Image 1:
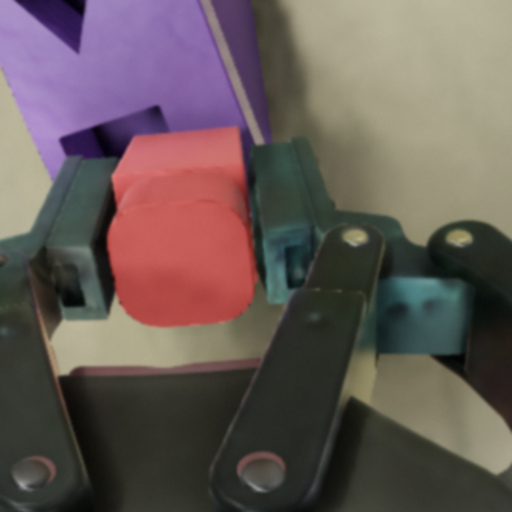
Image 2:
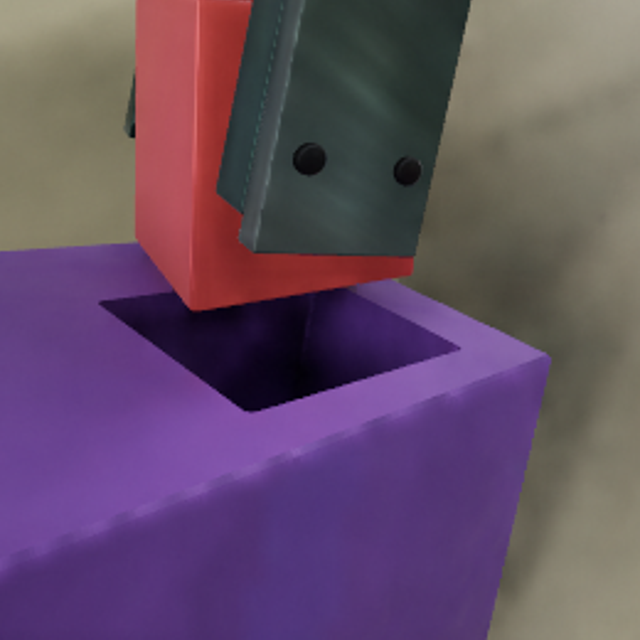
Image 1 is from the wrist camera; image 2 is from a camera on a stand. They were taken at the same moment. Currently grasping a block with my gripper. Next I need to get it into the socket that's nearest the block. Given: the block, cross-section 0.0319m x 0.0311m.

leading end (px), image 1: (192, 183)
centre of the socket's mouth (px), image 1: (129, 171)
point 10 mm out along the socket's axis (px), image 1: (124, 185)
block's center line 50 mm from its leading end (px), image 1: (183, 251)
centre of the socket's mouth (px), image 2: (290, 326)
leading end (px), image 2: (273, 256)
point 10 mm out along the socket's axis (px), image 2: (303, 254)
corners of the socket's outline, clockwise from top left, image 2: (95, 301), (316, 273), (464, 348), (248, 414)
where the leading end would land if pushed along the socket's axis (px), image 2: (269, 277)
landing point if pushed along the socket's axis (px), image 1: (192, 178)

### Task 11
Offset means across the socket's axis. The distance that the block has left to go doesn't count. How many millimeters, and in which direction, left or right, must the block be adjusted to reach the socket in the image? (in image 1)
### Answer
19.0 mm, left

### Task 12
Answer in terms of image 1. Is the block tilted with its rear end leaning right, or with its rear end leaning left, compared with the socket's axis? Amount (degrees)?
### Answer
left, 2.1°

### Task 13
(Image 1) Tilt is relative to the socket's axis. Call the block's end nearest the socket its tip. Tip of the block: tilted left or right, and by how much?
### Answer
Right by 2.1°

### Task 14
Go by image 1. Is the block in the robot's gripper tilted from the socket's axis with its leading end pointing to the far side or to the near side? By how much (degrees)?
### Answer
far side, 6.9°

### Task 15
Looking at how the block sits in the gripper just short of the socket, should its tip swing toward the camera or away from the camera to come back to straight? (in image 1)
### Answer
Its tip should swing 6.9° toward the camera.

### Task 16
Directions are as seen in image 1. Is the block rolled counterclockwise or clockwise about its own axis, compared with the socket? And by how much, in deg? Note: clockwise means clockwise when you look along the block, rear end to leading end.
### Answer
clockwise, 14.0°
